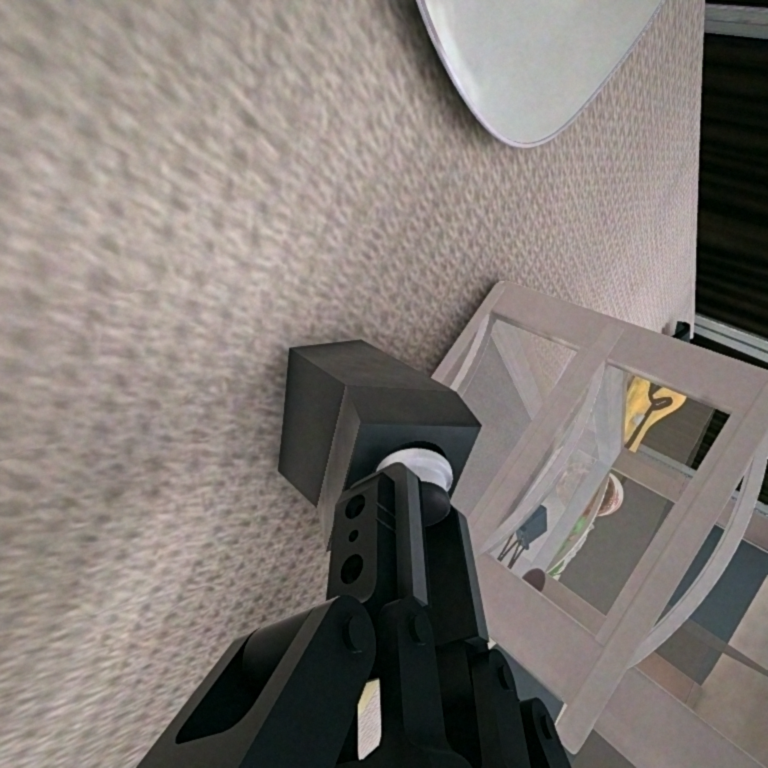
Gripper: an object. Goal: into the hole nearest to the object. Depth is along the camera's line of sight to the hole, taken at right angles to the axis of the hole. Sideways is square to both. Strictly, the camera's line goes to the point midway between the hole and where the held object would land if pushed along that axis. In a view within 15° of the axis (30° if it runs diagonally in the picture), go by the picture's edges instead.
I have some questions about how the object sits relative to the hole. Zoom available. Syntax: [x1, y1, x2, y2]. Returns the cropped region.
[330, 390, 500, 560]
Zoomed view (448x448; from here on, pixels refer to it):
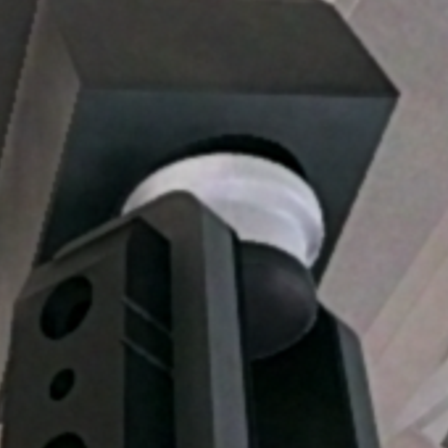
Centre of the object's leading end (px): (219, 217)
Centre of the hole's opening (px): (209, 218)
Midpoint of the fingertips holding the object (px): (204, 345)
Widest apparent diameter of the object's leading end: 199 px
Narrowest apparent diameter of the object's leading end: 127 px
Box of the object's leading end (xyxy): [120, 149, 319, 277]
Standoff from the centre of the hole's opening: 4 mm
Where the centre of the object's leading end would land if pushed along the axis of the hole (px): (207, 192)
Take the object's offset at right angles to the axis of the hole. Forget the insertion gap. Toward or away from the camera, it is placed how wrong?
Too much toward the camera
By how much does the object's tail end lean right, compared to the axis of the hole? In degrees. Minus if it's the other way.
-17
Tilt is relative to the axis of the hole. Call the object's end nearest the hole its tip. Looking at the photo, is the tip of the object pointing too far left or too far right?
It's pointing too far right.
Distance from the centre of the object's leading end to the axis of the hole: 4 mm
